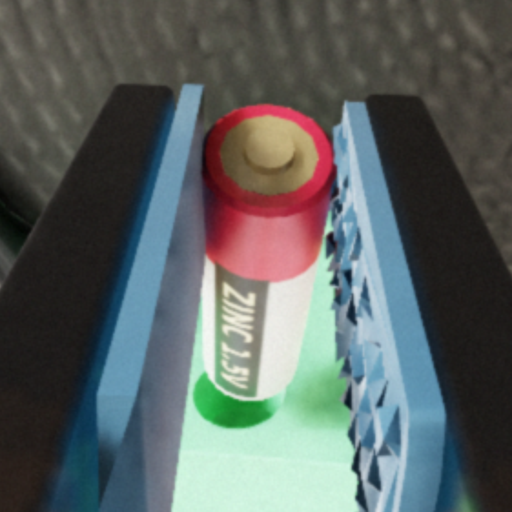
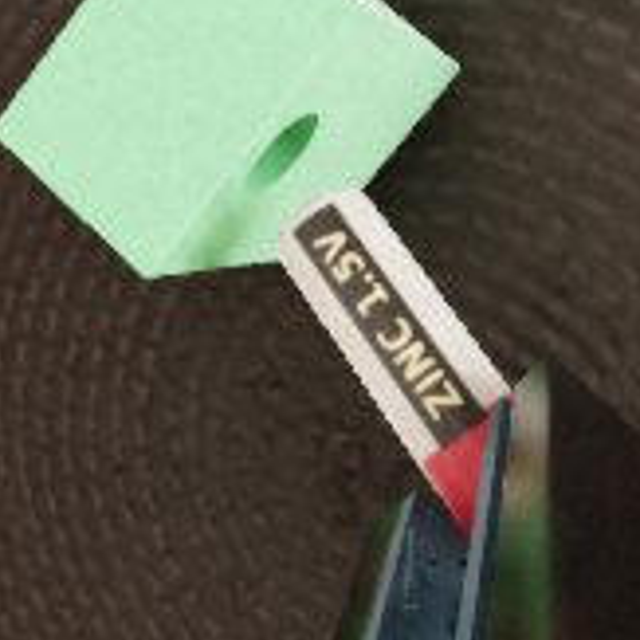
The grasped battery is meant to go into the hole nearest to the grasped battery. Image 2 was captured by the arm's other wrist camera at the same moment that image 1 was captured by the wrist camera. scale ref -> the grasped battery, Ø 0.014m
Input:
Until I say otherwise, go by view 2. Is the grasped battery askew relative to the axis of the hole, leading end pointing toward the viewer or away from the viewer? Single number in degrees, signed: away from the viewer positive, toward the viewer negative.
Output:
15

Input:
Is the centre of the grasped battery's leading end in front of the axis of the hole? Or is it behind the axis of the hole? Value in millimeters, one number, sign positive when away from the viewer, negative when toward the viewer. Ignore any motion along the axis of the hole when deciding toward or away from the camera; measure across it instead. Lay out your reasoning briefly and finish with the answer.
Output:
View 2: leading end at (318, 220), hole at (281, 155)
View 1: leading end at (250, 360), hole at (238, 392)
Let g be the gap along the axis, d the offset away from view 2's camera, and s the offset downward in view 2
s ≈ 3.2 mm
In view 2 it looks 9.4 mm out along the axis: 0.96 g + 0.29 d = 9.4
In view 1 it looks 4.6 mm out along the axis: 0.65 g + 0.68 d - 0.33 s = 4.6
Solving: g = 10.2 mm, d = -1.5 mm
Final answer: -1.5

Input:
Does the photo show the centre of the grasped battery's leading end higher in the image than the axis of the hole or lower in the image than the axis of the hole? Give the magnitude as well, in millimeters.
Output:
3.2 mm lower

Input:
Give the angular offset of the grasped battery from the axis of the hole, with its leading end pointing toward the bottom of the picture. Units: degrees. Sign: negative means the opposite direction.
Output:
-11

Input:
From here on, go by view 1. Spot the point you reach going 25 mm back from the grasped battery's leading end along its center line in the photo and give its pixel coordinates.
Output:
(258, 276)

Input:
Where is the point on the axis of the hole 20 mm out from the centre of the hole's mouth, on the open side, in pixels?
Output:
(229, 302)

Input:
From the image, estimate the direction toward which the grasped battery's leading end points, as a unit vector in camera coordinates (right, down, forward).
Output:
[-0.09, 0.43, 0.90]

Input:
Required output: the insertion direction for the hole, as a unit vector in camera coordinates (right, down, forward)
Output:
[0.02, 0.68, 0.73]

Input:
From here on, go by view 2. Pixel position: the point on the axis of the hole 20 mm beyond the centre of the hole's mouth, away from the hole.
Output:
(390, 251)

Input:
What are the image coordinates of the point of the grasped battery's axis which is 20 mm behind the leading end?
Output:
(400, 336)

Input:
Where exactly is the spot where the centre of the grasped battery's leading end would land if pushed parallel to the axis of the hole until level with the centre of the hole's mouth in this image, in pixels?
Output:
(263, 170)

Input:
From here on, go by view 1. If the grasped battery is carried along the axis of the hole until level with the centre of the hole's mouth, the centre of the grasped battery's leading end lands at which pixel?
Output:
(254, 403)
